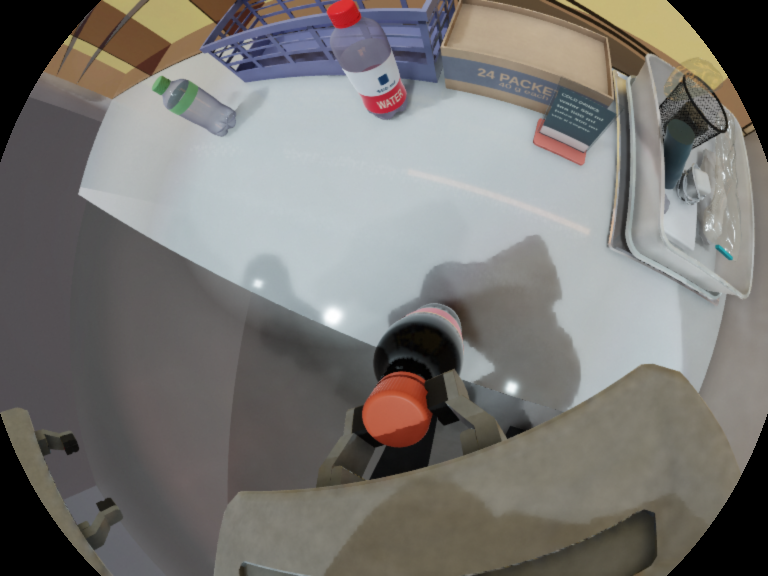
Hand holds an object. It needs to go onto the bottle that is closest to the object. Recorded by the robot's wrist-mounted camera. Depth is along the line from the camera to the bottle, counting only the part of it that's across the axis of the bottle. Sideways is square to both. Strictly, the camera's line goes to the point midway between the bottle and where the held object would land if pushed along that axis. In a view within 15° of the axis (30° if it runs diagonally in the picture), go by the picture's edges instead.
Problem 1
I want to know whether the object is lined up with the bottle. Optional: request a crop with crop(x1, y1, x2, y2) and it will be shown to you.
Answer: crop(370, 360, 470, 460)
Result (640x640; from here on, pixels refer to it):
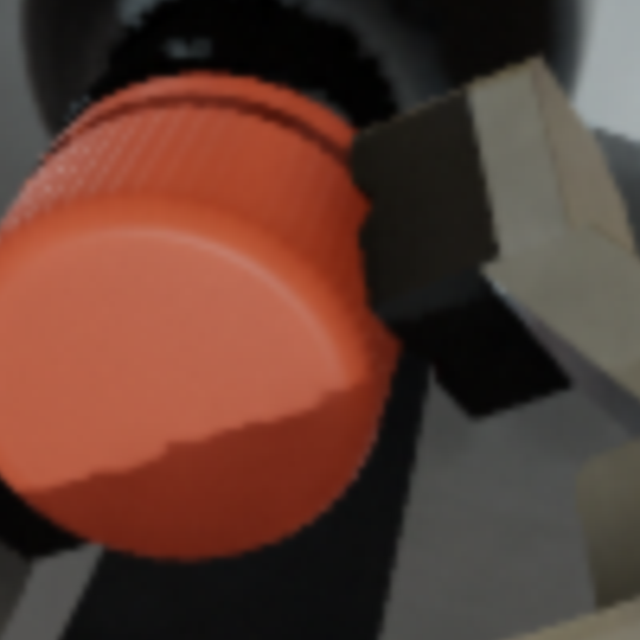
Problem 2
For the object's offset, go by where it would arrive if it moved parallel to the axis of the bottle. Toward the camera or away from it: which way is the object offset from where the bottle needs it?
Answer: Away
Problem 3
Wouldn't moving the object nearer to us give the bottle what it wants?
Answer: Yes
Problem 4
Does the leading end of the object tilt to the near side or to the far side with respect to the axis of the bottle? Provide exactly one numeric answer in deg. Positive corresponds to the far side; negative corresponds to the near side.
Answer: -3.5
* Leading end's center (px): [219, 255]
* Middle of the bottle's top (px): [204, 203]
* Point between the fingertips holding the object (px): [222, 231]
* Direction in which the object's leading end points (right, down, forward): [0.27, -0.07, 0.96]
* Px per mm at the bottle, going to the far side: 11.8
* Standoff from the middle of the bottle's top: 2 mm
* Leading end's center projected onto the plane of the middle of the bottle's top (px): [223, 246]
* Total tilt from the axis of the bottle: 3.5°
